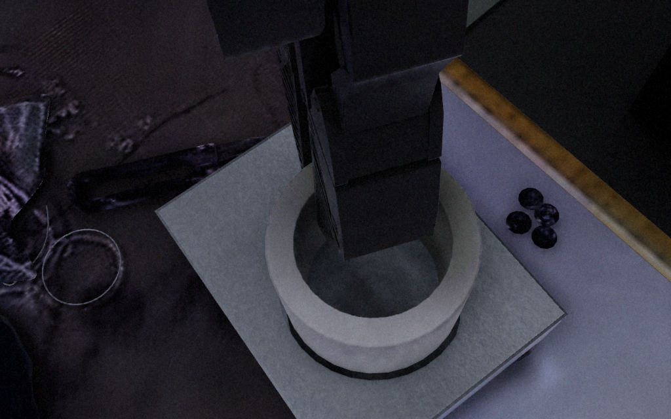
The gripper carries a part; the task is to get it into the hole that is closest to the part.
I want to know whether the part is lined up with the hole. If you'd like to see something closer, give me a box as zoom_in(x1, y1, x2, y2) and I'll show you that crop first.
zoom_in(180, 79, 520, 419)
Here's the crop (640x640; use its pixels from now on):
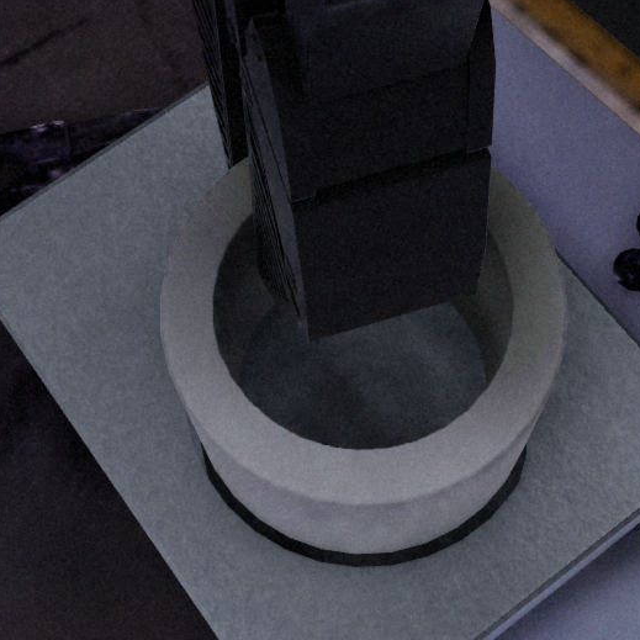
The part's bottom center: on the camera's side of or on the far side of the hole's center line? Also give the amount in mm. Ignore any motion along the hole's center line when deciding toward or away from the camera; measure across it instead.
0.2 mm to the far side
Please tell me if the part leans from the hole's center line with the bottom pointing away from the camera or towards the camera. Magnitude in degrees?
1° away
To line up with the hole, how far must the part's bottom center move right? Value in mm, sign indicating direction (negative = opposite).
0.1
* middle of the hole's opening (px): (362, 385)
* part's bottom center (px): (362, 383)
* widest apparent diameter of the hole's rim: 358 px
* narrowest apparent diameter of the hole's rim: 342 px
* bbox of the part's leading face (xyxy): [194, 227, 532, 554]
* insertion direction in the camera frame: [0.05, 0.39, 0.92]
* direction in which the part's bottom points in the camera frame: [0.05, 0.38, 0.92]
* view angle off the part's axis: 16°
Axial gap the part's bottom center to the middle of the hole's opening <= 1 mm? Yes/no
yes
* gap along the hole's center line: 0.9 mm
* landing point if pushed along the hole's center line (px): (362, 384)
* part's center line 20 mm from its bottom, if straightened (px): (361, 349)
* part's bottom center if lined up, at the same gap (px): (362, 384)
